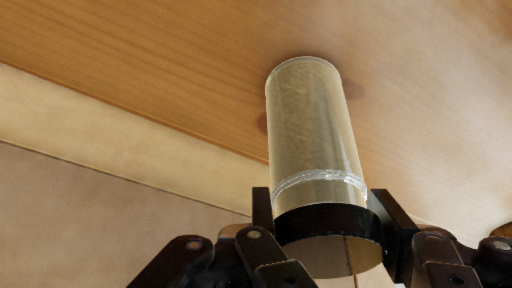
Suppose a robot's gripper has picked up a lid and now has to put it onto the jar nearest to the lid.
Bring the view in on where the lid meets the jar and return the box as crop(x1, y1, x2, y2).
crop(220, 108, 400, 288)
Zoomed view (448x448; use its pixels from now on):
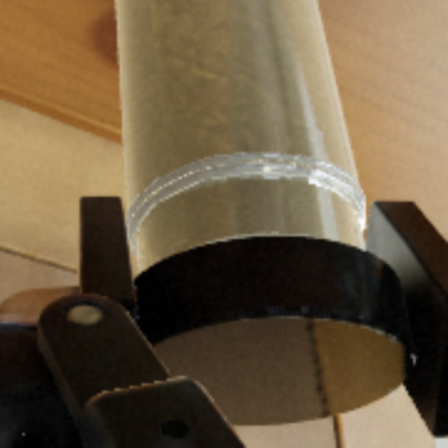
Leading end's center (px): (258, 303)
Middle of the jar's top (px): (254, 290)
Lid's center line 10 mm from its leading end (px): (265, 363)
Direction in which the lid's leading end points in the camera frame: [0.00, -0.79, 0.62]
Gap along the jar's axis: 8 mm
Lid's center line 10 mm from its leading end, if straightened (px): (266, 363)
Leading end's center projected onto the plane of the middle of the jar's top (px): (251, 260)
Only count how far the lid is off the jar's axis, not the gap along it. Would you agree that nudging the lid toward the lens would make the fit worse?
Yes
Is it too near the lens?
Yes
